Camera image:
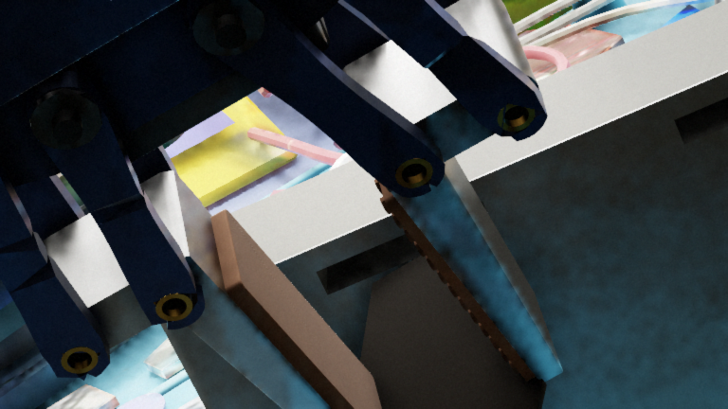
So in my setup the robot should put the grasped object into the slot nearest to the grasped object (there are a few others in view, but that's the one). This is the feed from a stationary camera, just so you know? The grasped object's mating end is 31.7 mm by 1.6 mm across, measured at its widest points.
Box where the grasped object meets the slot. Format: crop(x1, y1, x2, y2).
crop(300, 80, 610, 390)
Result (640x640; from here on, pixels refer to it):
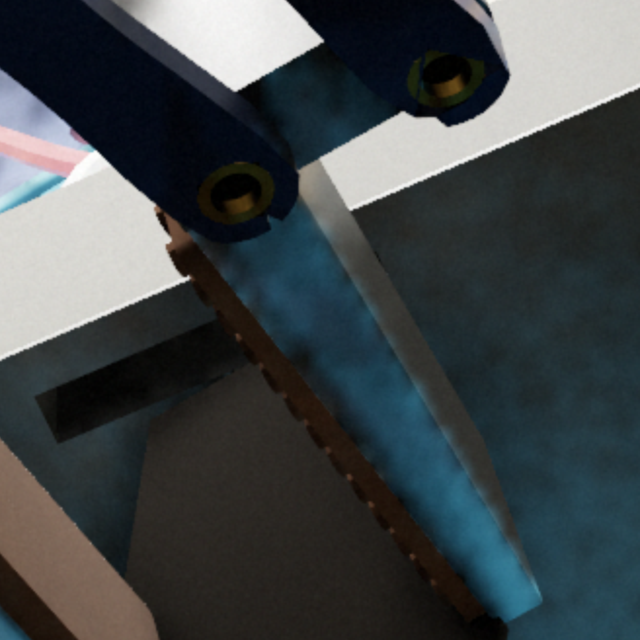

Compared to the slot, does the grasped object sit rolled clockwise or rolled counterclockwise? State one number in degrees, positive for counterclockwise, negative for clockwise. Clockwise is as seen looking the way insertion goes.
8.6

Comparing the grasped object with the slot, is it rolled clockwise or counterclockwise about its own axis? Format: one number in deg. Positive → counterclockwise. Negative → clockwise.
8.6

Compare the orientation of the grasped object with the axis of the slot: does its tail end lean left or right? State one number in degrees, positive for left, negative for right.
-7.8

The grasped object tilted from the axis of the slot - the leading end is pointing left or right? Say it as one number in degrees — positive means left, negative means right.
7.8

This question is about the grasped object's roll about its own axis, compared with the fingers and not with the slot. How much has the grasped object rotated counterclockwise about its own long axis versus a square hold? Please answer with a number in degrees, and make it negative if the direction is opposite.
1.0

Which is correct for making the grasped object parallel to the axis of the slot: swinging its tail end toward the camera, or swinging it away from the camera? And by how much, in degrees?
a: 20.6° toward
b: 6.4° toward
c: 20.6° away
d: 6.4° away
a

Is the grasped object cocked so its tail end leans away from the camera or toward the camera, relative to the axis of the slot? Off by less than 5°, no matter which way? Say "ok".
away

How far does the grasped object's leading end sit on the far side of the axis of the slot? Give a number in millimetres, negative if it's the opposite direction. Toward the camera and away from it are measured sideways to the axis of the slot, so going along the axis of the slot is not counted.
1.8

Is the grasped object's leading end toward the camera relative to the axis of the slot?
no

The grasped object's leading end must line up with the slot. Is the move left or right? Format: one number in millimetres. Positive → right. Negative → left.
-0.6

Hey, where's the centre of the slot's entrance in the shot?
(215, 348)

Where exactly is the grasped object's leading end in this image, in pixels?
(226, 383)

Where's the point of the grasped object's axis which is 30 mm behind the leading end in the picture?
(299, 606)

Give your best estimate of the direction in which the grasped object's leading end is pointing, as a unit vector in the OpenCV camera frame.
[-0.20, -0.64, 0.74]

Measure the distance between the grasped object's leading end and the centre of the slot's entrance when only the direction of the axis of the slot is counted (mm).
4.5 mm

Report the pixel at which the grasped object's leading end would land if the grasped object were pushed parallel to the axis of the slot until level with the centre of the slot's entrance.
(224, 364)

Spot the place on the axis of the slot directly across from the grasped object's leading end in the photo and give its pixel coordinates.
(217, 366)

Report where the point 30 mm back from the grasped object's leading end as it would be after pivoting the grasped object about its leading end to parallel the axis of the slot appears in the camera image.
(242, 516)
